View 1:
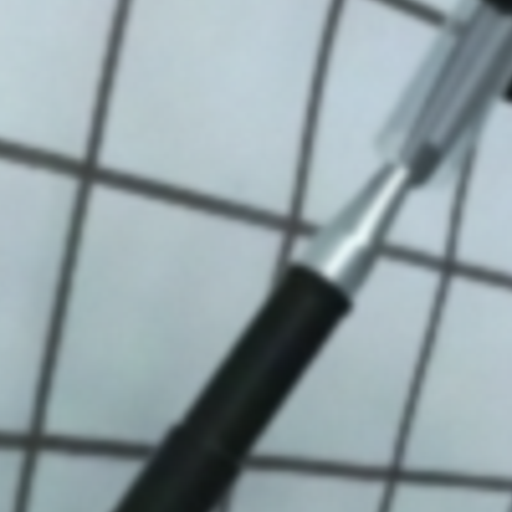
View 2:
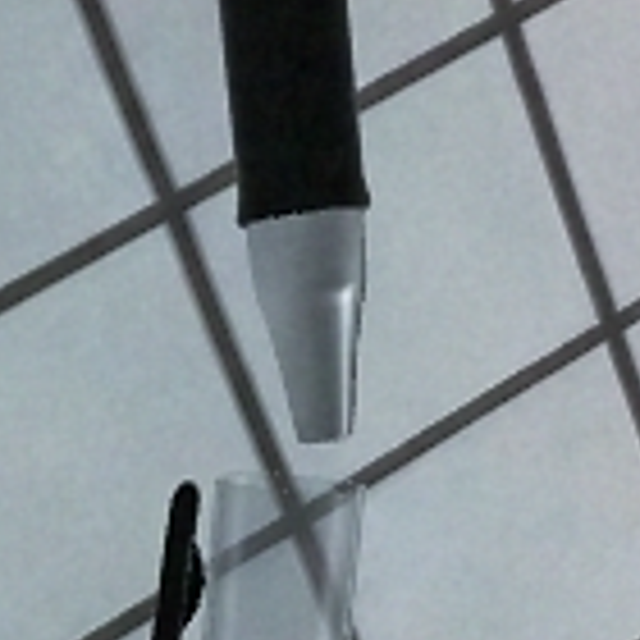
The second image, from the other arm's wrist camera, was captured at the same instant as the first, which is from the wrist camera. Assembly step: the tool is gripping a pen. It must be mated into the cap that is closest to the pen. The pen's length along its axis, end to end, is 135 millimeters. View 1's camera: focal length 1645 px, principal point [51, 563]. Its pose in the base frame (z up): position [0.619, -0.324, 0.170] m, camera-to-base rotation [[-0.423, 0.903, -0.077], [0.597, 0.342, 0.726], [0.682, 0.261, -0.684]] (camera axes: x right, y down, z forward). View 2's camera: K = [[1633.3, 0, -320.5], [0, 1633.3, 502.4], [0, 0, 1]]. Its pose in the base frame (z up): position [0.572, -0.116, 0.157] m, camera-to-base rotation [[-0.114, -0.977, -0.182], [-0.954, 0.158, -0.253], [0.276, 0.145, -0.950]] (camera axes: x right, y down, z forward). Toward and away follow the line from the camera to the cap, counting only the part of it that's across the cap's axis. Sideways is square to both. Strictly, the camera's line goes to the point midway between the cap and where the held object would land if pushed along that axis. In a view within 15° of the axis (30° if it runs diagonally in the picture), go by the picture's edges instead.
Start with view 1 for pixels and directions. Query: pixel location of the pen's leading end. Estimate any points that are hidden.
[401, 169]

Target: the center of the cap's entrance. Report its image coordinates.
[413, 159]

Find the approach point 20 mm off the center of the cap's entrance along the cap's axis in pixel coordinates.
[327, 306]

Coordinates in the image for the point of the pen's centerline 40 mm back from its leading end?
[190, 471]

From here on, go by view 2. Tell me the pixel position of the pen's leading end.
[325, 442]

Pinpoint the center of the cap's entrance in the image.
[289, 482]

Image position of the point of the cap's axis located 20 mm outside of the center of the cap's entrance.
[316, 185]

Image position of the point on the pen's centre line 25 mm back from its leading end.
[289, 77]

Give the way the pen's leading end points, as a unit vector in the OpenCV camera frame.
[0.10, 1.00, 0.00]

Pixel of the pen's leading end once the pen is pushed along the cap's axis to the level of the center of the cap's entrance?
[321, 483]

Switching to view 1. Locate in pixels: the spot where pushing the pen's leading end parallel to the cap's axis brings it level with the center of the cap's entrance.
[413, 148]

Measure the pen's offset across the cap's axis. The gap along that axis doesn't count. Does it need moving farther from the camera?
Yes.

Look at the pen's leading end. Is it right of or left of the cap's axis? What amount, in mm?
left, 0.6 mm

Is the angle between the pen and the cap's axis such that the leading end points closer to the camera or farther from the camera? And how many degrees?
closer, 11 degrees

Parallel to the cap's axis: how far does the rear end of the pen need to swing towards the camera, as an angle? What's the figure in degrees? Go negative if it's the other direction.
+11

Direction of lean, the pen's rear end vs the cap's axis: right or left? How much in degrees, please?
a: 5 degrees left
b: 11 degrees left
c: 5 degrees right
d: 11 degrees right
a

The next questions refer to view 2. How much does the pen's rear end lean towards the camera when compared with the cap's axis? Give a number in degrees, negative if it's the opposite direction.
-5

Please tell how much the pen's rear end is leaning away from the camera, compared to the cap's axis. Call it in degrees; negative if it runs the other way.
+5
